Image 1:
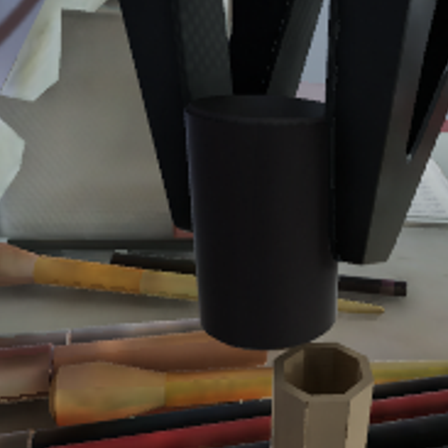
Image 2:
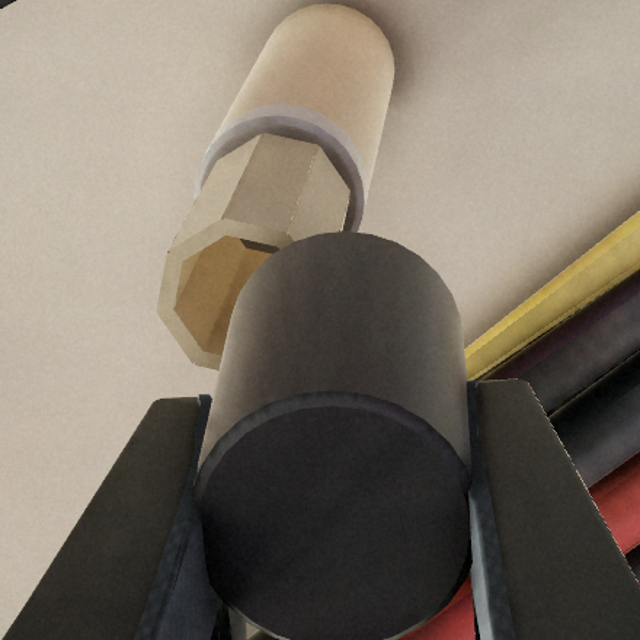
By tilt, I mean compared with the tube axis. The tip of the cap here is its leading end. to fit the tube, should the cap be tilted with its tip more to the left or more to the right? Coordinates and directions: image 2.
right
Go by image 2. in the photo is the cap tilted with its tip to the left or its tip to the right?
left
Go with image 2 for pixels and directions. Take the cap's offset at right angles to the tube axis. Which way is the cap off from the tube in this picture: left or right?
right
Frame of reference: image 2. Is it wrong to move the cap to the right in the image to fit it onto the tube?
Yes
